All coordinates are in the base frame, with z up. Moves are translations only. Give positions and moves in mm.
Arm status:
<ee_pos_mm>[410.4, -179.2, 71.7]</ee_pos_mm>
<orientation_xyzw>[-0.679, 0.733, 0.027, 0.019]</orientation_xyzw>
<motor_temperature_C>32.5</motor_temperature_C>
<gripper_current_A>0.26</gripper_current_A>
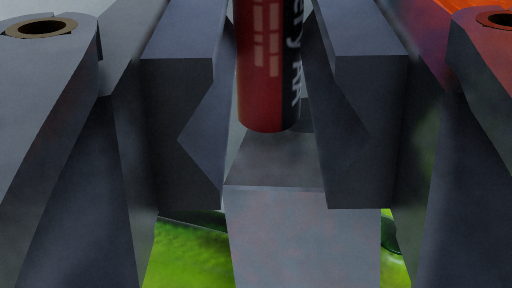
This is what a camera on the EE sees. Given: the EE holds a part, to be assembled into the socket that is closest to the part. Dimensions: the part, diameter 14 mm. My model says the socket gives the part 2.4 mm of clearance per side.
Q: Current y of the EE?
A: -179.2 mm

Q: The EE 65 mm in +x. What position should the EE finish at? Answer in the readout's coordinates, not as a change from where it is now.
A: [475.4, -179.2, 71.7]
